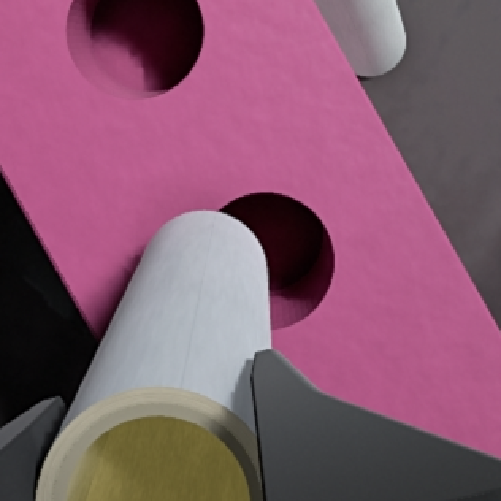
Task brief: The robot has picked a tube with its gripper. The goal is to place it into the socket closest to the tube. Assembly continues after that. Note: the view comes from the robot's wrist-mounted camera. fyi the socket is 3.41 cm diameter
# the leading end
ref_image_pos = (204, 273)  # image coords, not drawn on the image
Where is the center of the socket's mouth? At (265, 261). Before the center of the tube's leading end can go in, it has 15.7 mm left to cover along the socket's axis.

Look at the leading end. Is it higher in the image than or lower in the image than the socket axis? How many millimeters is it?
Higher, 0.7 mm
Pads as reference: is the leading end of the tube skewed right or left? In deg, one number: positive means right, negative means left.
0
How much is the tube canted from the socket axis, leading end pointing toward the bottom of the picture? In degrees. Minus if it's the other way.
-1
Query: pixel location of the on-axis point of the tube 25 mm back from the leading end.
(198, 304)
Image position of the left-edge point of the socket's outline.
(196, 261)
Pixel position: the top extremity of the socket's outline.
(265, 192)
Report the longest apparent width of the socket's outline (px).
139 px
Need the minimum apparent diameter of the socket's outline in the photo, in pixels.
137 px
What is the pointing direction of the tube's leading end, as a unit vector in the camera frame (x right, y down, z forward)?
[0.00, -0.02, 1.00]
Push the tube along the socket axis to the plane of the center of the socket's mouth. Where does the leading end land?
(207, 258)
